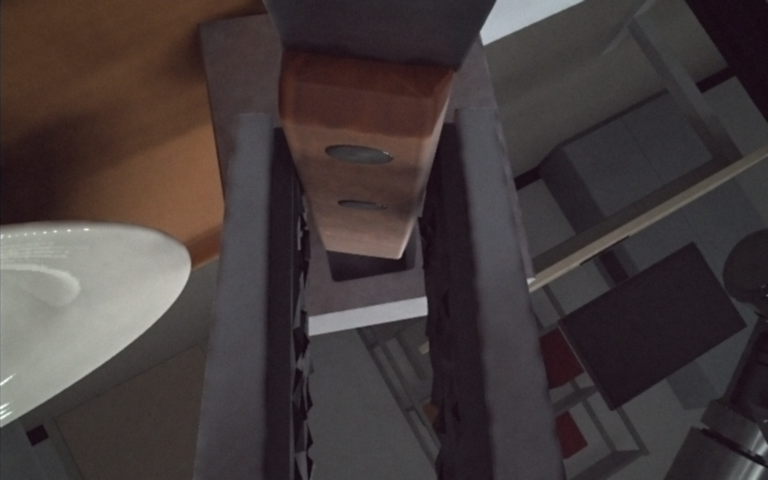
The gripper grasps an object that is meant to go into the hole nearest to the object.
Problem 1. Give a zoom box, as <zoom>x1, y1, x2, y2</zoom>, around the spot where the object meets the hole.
<zoom>250, 90, 480, 320</zoom>
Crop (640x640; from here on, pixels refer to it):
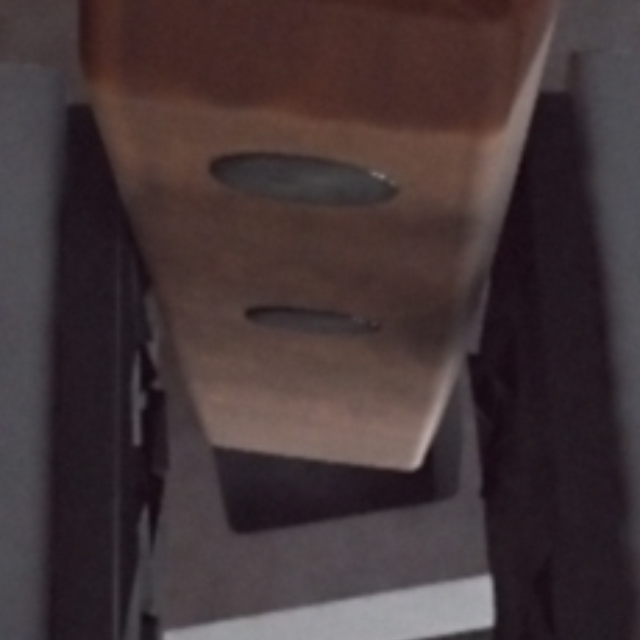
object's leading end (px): (329, 392)
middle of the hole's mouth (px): (339, 433)
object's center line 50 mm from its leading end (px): (332, 253)
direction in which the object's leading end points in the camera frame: [-0.02, 0.12, 0.99]
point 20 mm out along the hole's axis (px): (357, 368)
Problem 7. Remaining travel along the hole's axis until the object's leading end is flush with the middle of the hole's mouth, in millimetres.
Hard to tell when looking along the axis: about 4 to 22 mm. A side view would help.
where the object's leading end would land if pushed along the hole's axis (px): (318, 438)
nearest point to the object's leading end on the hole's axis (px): (352, 386)
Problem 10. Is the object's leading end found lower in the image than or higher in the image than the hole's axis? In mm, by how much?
lower, 0.5 mm
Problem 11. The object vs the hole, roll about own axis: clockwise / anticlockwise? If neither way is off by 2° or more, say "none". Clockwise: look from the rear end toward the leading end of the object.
clockwise
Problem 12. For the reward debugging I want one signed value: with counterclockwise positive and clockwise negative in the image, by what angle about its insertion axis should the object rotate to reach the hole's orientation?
17°
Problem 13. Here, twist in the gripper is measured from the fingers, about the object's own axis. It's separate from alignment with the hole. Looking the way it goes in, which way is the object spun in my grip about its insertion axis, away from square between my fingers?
Clockwise
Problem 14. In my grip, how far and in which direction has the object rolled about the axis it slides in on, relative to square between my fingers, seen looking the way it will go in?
9° clockwise
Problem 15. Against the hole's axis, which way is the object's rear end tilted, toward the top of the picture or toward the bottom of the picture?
down
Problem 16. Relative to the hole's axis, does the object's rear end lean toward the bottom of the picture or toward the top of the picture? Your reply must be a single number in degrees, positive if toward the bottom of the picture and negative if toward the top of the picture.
6
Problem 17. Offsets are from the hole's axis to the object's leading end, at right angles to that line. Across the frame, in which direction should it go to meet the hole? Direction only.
right
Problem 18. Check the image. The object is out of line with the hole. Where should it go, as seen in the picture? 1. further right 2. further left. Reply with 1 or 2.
1
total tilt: 7°
